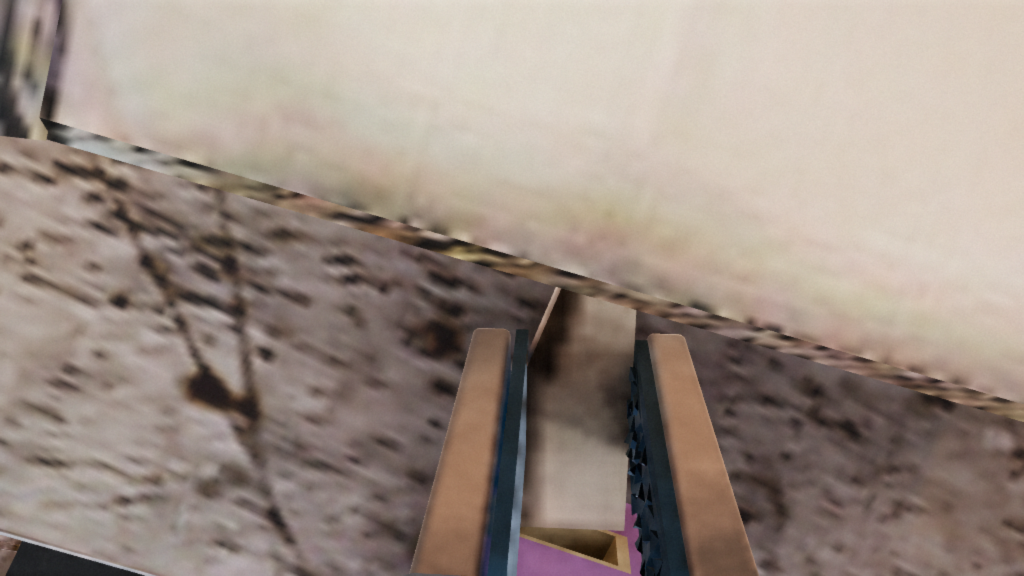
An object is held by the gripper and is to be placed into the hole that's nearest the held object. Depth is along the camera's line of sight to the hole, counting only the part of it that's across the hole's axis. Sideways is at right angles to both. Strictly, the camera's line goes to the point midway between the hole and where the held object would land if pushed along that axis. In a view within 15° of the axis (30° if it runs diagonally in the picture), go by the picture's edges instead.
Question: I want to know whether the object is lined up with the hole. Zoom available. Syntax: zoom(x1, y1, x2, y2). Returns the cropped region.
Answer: zoom(370, 140, 780, 550)
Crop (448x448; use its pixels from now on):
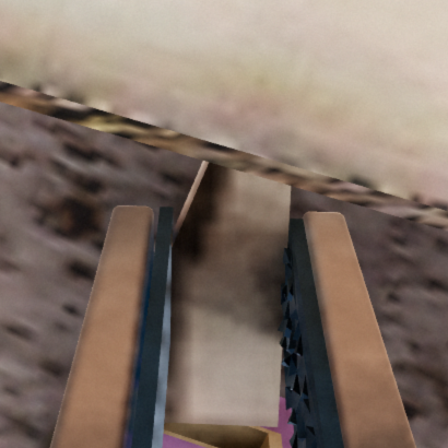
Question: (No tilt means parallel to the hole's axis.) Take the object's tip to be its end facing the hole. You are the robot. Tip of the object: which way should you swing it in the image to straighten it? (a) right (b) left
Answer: b
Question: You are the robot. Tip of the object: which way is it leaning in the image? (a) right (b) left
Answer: a
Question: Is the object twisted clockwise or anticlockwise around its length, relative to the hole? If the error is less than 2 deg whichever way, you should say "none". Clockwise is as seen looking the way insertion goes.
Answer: none
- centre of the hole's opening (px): (214, 430)
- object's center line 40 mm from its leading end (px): (229, 185)
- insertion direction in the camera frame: [-0.35, 0.85, 0.39]
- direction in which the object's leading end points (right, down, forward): [0.00, 0.93, 0.37]
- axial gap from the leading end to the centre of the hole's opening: 3.5 mm
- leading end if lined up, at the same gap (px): (222, 414)
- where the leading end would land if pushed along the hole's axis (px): (212, 429)
